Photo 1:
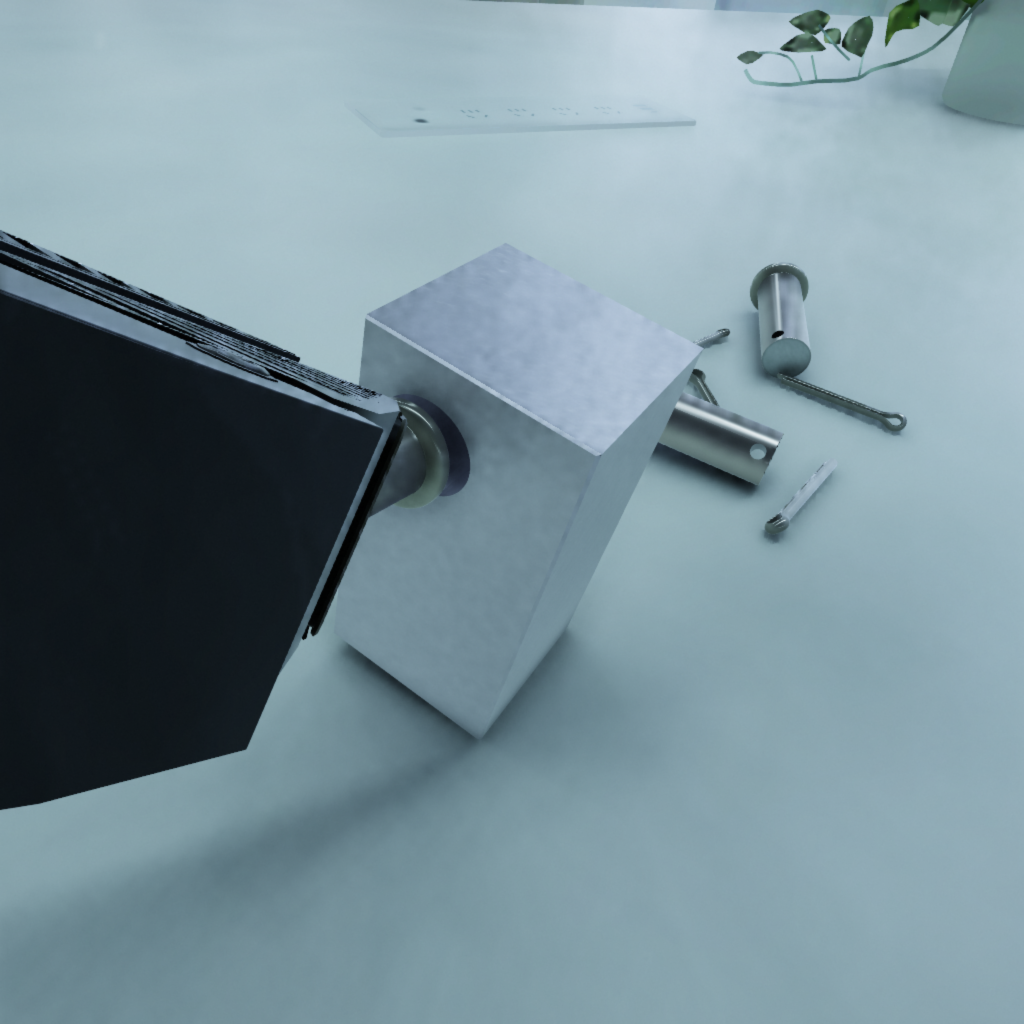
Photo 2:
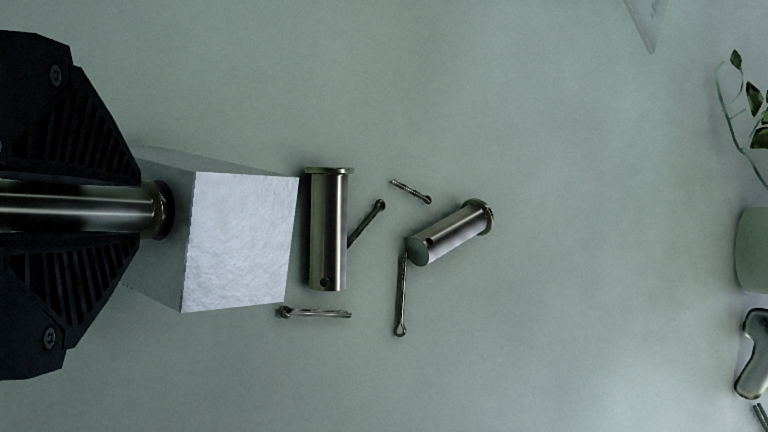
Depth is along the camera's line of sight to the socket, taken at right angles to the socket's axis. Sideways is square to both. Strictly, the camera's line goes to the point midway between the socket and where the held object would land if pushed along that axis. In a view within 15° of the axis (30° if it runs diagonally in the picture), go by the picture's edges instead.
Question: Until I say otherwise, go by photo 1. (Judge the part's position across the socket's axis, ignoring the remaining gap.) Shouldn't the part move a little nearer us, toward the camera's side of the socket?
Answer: No

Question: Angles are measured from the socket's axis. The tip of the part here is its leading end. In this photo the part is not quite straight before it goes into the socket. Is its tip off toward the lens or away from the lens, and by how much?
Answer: Away from the lens, 8°

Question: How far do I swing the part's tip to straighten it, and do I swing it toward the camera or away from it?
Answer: 8°, toward the camera

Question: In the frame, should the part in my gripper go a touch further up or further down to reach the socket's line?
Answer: down

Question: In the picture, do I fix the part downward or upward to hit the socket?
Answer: Fix it downward in the picture.

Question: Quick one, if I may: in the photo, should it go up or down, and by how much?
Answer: Down, 1.2 mm

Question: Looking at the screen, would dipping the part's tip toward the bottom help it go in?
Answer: No

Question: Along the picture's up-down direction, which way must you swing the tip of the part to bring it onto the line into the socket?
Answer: Upward

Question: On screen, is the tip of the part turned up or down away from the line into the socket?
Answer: down
